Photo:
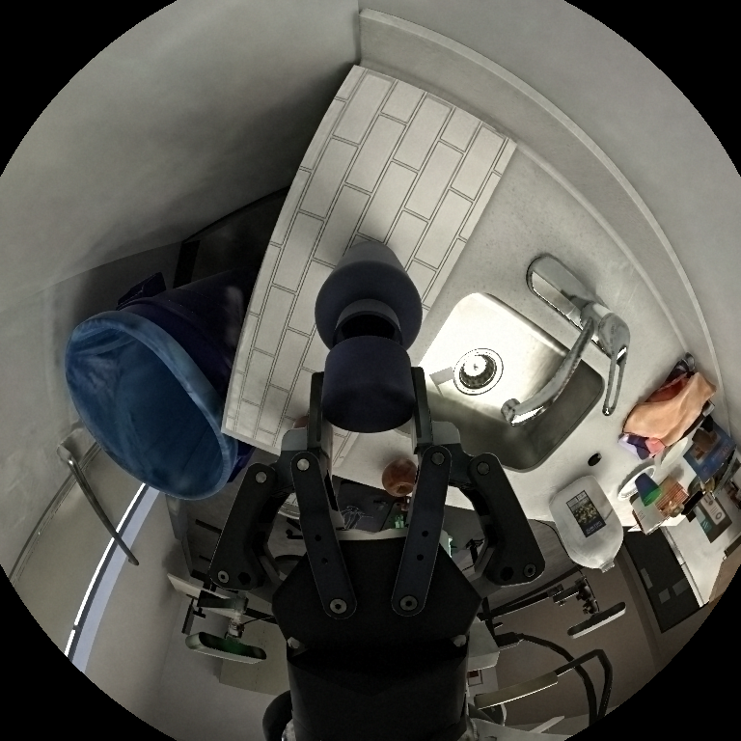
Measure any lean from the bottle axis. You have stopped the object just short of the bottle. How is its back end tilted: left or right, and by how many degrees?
Right, 2°

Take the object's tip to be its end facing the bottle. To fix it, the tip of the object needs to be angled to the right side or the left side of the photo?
It needs to be angled to the right side.

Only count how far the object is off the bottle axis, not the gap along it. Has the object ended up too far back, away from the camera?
Yes

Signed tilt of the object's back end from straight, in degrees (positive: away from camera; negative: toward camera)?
+20°
